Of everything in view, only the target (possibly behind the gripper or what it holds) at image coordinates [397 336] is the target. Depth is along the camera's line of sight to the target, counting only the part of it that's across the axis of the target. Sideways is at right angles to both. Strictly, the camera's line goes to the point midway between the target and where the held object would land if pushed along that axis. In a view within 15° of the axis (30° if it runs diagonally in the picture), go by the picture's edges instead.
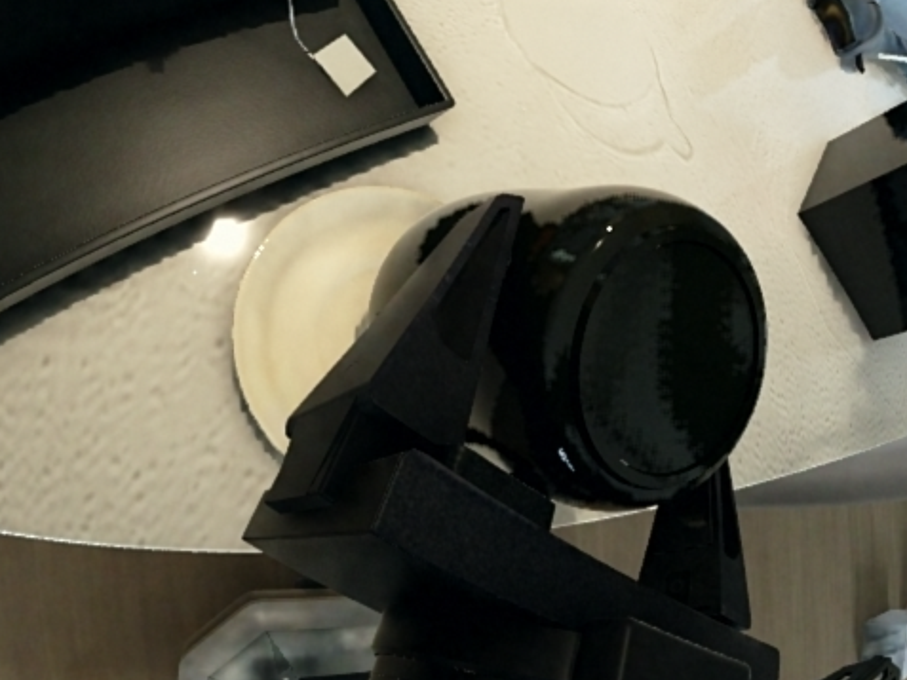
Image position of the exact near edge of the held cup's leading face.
(376, 378)
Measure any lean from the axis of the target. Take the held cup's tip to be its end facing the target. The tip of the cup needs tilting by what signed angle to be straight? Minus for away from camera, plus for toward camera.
+10°
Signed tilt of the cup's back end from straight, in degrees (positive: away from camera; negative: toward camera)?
-10°
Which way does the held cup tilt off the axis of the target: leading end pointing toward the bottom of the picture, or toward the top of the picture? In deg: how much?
up, 15°
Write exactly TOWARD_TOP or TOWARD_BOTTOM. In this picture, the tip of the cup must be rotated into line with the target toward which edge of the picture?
TOWARD_BOTTOM
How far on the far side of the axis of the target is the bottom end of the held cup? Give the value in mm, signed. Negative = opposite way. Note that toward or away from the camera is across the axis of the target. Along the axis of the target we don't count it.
25.6
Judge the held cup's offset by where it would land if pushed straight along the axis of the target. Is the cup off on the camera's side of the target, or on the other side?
the other side
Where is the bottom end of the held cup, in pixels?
(491, 324)
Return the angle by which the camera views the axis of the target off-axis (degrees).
22°
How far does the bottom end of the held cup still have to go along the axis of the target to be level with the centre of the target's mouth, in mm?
17.9 mm
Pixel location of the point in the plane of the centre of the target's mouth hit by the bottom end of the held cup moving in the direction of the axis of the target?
(468, 334)
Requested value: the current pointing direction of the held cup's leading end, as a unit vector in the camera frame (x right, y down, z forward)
[-0.50, 0.00, 0.87]
